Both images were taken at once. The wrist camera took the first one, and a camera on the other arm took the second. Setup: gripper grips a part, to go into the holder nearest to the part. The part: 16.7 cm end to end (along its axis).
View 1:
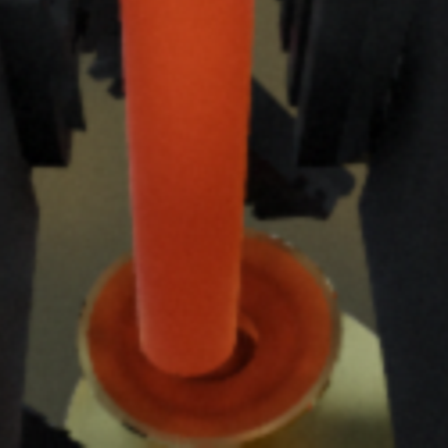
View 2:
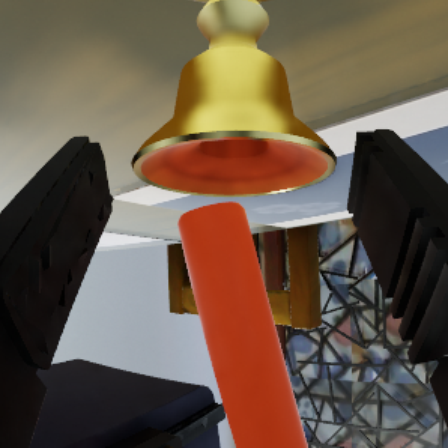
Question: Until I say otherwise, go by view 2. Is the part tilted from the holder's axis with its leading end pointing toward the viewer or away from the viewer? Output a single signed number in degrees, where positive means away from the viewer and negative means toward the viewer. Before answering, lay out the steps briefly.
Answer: If it were straight, the part would be seen about 79° from end-on
It's seen about 78° from end-on
Its rear end leans 79 - 78 = 1° toward the viewer, so its leading end points away from the viewer
Final answer: +1
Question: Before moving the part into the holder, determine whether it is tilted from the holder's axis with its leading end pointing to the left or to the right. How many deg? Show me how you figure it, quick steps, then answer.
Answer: Leading end at (210, 211)
30 mm back along its center line: (254, 385)
If it were straight, that would be at (213, 389)
The difference has a component of 41.1 px to the right
At about 6.21 px/mm, that's 41.1 / 6.21 = 6.6 mm
Its rear end leans asin(6.6 / 30) = 13° that way, so its leading end points to the left
Final answer: 13° left
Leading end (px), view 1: (187, 342)
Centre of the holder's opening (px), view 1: (208, 331)
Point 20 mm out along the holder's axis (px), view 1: (192, 279)
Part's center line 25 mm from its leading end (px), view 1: (187, 234)
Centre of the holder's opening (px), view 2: (234, 174)
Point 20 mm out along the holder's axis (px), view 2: (236, 292)
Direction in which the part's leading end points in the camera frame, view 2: [-0.25, -0.92, 0.31]
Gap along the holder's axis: 6.4 mm
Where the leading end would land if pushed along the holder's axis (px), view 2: (210, 175)
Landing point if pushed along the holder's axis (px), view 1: (193, 355)
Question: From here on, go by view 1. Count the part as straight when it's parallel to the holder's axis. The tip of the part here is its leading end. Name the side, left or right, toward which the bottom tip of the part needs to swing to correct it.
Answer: right
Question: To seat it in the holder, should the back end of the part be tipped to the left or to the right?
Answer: left
